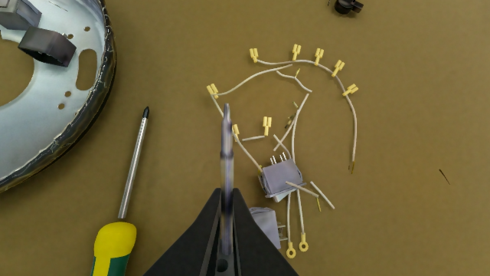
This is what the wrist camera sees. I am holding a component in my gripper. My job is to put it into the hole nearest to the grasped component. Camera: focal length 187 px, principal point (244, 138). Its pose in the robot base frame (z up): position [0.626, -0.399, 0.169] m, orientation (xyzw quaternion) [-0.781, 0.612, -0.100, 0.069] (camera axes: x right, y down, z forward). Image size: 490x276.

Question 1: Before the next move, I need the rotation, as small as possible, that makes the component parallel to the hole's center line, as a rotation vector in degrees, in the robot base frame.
[1, 0, -1]

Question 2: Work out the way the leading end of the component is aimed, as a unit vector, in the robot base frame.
[-0.81, -0.20, -0.55]

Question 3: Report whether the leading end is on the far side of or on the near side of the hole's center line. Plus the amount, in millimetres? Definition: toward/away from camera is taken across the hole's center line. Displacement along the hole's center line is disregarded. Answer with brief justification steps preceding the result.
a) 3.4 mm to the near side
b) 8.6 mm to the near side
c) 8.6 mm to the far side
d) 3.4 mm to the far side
Leading end at (227, 251), hole at (221, 265)
Gap along the axis ≈ 0.4 mm
Pushed straight in, it lands at (227, 251)
Its miss has a component of 13.2 px to the far side
Scale that way ≈ 1.53 px/mm
Offset = 13.2 / 1.53 = 8.6 mm
=> c

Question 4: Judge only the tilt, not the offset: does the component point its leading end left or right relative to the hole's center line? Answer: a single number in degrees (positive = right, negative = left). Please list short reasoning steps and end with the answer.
Leading end at (227, 251)
50 mm back along its center line: (227, 183)
If it were straight, that would be at (228, 184)
The difference has a component of 1.4 px left
At about 1.83 px/mm, that's 1.4 / 1.83 = 0.8 mm
Its back end leans asin(0.8 / 50) = 1° that way, so its leading end points right
=> +1

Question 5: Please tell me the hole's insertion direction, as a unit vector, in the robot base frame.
[-0.81, -0.19, -0.55]

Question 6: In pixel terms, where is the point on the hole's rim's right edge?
(228, 264)

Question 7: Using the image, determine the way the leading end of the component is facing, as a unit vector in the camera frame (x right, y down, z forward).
[-0.03, 0.94, 0.34]

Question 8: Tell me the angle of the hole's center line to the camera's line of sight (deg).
36 degrees
